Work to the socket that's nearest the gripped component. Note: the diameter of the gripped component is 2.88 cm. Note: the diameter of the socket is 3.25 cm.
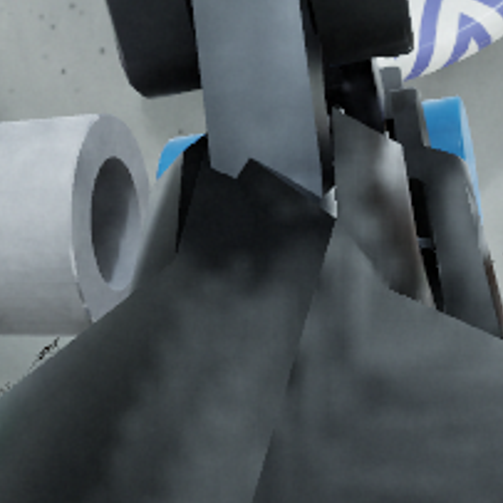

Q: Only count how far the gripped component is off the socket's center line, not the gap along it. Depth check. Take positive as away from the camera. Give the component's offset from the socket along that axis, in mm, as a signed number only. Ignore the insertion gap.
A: -12

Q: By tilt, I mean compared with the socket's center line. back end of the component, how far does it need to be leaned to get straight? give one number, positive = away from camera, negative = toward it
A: +5°

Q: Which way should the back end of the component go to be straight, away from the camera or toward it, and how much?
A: Away from the camera, 5 degrees.

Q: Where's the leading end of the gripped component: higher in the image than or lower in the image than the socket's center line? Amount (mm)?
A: higher, 4 mm

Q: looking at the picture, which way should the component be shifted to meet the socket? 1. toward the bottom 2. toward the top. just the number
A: 1

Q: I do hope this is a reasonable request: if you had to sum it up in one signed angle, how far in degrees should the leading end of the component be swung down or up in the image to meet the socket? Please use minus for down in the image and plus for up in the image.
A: +3°

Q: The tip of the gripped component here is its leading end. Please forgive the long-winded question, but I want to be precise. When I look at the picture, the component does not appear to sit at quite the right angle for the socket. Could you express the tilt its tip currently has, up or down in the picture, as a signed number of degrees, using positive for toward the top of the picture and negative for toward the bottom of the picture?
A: -3°

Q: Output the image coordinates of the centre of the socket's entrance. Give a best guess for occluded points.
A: (117, 223)

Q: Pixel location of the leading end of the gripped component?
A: (182, 202)

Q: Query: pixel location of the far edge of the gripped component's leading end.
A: (205, 201)

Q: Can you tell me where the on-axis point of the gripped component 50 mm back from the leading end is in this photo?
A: (417, 176)

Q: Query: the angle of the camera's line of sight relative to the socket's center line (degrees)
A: 68°

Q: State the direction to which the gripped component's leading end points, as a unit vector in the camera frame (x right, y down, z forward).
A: [-0.90, 0.14, 0.42]

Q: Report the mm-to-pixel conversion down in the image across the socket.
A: 4.1

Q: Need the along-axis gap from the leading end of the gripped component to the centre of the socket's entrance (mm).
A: 21 mm

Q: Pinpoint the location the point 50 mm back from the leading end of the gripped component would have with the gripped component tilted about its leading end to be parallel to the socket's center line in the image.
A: (420, 190)

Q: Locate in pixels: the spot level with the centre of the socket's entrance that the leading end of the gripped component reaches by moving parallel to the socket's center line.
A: (97, 206)

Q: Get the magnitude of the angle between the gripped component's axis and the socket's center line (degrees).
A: 6°
